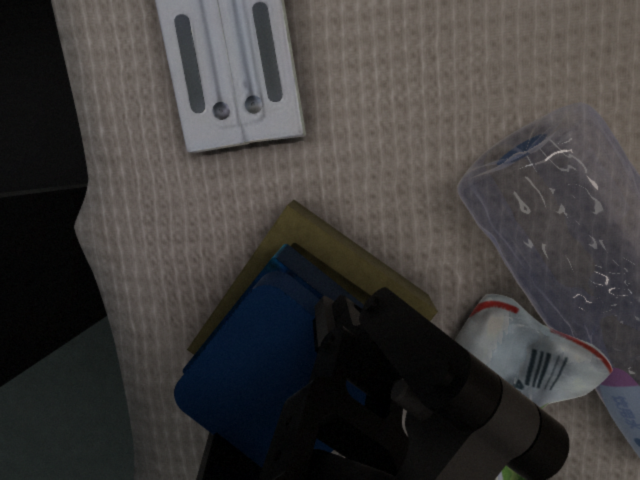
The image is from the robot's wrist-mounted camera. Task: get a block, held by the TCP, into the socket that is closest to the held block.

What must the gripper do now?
Roll the block 3° counterclockwise, as seen from its rear end. Move the block 5.9 mm right. Then guide it straight in.
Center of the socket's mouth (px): x=310, y=330
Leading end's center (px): x=296, y=334
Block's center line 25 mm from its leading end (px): x=290, y=354
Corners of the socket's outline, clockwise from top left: x=293, y=241, x=401, y=317, x=325, y=413, x=221, y=342
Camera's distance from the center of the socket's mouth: 24.4 cm
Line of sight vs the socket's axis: 22°
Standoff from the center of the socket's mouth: 8.7 mm
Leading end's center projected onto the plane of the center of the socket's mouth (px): x=298, y=327
